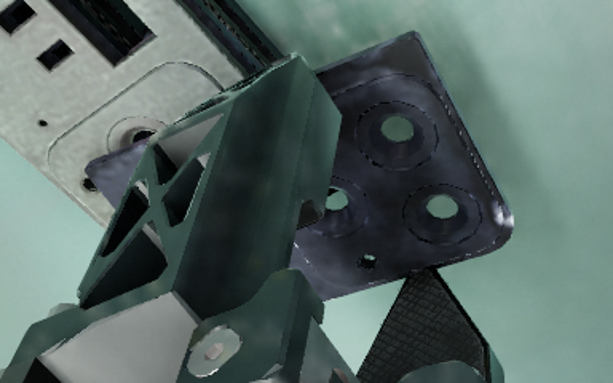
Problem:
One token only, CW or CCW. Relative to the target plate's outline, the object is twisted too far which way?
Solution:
CW
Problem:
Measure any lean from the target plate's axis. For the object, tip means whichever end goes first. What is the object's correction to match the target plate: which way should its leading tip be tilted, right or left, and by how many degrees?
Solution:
Left, 4 degrees
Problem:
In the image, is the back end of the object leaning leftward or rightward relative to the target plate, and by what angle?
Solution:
Leftward, 4°
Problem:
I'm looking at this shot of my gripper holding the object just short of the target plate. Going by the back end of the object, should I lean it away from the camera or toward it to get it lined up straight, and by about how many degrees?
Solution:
Toward the camera, 3°
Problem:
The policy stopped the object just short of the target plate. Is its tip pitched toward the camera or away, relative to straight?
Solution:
Its tip is pitched toward the camera.
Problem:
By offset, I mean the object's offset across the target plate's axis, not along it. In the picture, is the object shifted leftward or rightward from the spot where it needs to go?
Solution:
It's shifted rightward.
